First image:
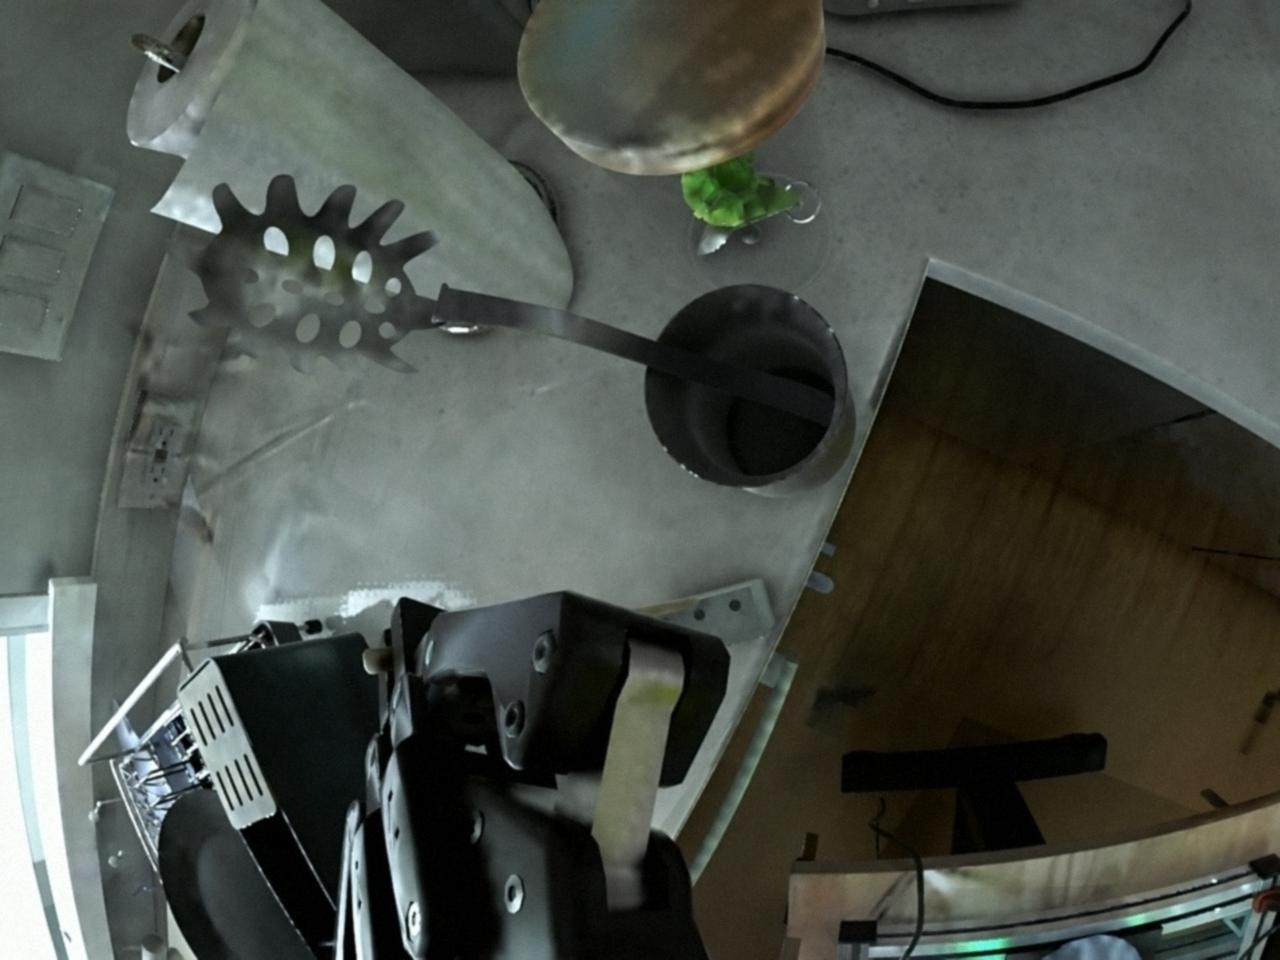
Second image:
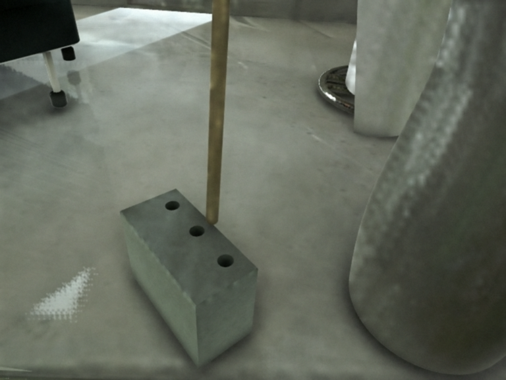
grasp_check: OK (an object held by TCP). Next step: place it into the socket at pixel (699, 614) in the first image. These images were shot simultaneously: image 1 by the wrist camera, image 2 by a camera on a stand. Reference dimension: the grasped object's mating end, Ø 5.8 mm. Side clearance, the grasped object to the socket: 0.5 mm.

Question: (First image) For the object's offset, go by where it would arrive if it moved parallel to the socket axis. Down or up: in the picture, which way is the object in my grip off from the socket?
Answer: up
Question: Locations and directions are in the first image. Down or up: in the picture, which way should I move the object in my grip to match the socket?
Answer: down
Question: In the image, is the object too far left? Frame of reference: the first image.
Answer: Yes
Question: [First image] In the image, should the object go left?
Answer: No
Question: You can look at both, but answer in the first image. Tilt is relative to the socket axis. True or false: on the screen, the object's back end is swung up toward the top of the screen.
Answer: True
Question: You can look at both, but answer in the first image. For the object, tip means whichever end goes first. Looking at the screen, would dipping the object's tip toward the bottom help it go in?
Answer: No
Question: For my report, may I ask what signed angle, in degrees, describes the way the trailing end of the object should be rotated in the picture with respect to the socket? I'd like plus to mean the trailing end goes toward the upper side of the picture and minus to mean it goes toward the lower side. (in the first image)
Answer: -4°
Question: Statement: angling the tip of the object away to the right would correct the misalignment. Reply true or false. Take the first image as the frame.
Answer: false
